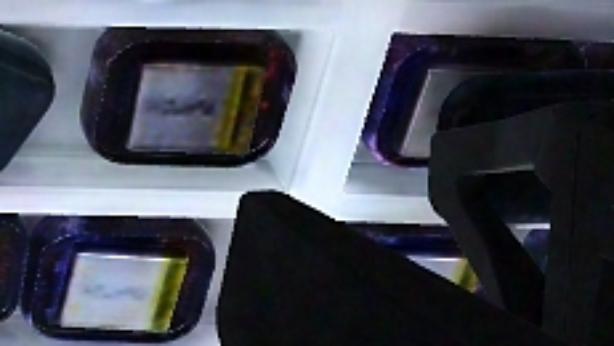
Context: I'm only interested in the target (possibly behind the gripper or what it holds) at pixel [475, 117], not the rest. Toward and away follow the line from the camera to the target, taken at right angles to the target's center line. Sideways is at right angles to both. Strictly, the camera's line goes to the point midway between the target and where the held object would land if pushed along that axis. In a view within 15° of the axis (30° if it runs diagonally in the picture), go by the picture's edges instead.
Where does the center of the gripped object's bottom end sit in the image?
(533, 147)
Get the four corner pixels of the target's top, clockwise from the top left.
(430, 68), (555, 72), (519, 163), (399, 159)
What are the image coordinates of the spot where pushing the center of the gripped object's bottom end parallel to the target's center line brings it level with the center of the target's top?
(496, 107)
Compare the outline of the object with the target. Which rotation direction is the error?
Counterclockwise
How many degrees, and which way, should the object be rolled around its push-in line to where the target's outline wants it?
4° clockwise.
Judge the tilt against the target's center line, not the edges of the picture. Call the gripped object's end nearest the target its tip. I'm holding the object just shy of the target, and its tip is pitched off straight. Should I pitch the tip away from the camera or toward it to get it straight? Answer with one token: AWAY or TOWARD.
TOWARD
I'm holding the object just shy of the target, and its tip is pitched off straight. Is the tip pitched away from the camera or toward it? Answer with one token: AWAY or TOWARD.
AWAY
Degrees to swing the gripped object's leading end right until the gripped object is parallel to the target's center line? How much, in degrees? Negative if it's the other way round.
8
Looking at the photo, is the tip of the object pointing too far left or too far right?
It's pointing too far left.
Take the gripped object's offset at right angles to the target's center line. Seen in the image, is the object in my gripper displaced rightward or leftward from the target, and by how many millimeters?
Rightward, 5.0 mm
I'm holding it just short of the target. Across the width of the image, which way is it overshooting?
To the right.
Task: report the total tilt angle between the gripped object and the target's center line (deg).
11°
